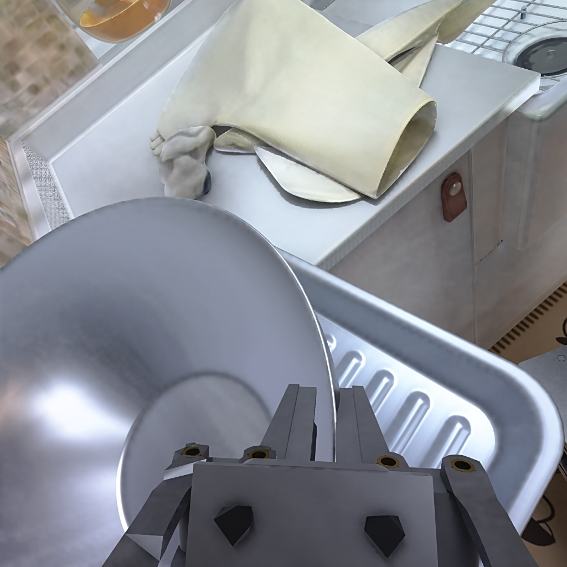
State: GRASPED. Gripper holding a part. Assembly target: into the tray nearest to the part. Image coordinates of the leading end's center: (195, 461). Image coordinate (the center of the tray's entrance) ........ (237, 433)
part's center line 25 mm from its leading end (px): (175, 458)
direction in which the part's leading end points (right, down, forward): [0.37, 0.44, 0.82]
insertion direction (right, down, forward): [0.38, 0.49, 0.78]
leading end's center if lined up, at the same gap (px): (231, 431)
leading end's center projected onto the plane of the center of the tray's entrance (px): (203, 463)
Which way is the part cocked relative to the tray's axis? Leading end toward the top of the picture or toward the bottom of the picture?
up
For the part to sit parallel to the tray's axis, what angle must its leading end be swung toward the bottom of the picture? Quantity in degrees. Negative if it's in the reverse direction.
+3
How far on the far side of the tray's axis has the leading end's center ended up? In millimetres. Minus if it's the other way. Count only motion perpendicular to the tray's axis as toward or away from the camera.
+20
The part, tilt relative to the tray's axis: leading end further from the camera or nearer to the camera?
further
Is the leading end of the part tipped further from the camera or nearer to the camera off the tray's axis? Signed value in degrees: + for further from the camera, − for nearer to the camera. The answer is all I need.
+2
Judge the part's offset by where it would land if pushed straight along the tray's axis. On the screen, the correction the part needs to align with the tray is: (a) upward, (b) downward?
(a) upward
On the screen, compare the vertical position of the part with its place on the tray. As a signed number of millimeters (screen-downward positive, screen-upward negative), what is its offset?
+27 mm
